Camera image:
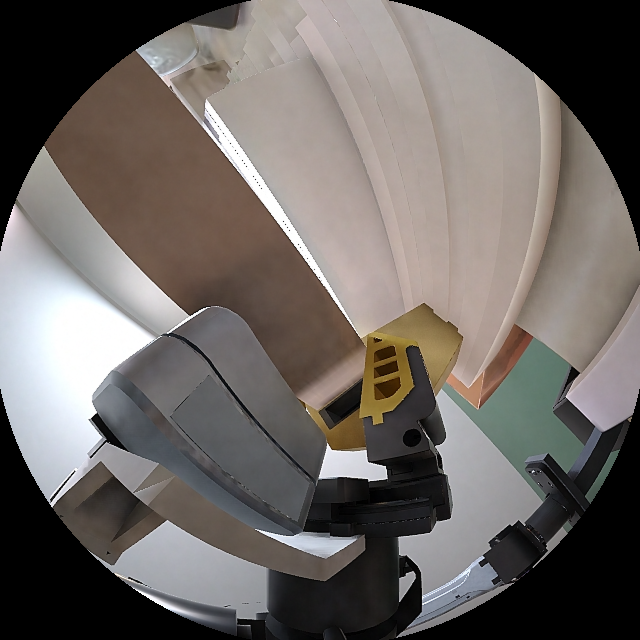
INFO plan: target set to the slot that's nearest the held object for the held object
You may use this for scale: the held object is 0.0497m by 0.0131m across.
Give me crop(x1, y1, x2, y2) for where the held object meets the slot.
crop(20, 80, 380, 440)
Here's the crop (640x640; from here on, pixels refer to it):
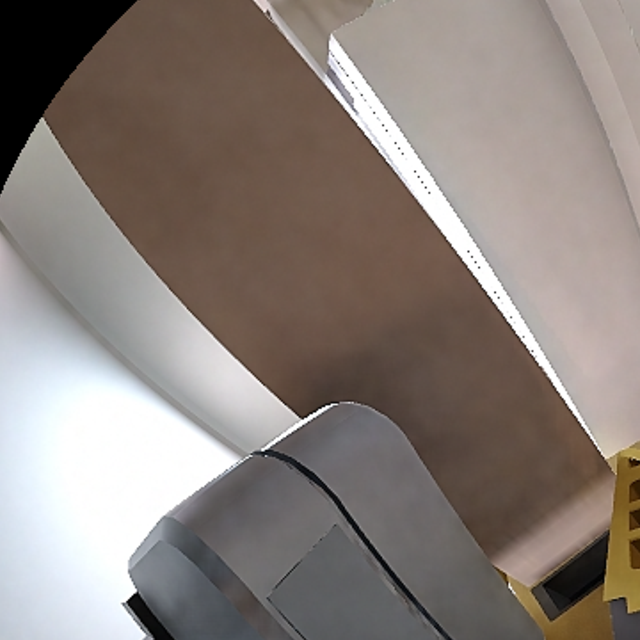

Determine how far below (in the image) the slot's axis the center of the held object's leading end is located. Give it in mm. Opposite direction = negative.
-5

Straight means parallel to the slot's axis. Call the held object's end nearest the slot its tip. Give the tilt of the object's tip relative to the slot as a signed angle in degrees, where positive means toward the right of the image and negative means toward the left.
+7°

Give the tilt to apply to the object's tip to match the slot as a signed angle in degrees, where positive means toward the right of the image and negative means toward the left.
-7°

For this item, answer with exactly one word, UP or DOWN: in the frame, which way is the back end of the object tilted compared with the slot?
UP

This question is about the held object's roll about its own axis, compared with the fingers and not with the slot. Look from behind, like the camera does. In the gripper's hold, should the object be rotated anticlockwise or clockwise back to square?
It should be rotated clockwise by 26 degrees.

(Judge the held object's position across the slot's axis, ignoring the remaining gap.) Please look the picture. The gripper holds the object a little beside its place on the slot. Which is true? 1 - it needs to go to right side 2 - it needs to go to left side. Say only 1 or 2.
1

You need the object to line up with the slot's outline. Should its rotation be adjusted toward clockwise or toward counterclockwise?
It should be adjusted toward counterclockwise.

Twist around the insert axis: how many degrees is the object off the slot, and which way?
2°, clockwise

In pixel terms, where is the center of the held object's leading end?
(574, 536)

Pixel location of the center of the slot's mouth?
(600, 560)

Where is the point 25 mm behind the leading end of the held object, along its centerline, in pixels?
(541, 504)

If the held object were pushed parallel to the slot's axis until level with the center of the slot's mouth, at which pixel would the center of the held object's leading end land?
(589, 550)
